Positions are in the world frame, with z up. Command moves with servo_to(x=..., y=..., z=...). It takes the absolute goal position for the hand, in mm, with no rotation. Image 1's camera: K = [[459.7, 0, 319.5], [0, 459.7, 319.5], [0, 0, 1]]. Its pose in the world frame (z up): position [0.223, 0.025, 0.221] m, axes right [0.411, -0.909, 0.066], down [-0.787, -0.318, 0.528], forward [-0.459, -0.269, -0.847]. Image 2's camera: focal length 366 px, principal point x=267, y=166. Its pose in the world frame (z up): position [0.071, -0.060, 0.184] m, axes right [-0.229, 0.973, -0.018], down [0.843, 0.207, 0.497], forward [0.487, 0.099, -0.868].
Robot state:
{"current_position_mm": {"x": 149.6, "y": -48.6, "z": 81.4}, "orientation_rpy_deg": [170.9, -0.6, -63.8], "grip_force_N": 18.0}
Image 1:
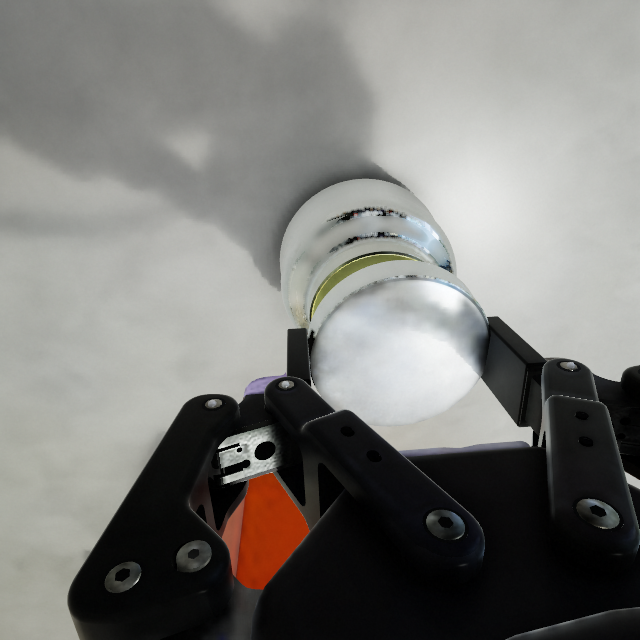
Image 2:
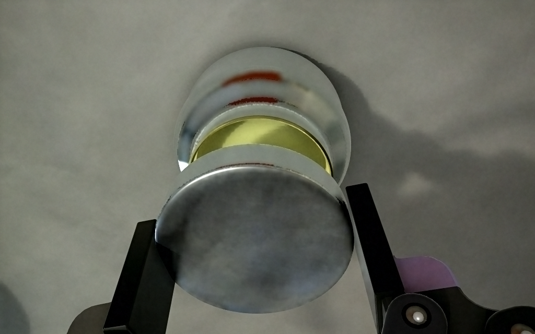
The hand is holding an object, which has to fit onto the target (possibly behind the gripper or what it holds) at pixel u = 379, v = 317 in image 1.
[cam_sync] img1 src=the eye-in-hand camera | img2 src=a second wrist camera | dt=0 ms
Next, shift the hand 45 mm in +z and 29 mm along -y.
servo_to(x=149.6, y=-77.6, z=126.4)
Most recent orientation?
[170.9, -0.6, -63.8]
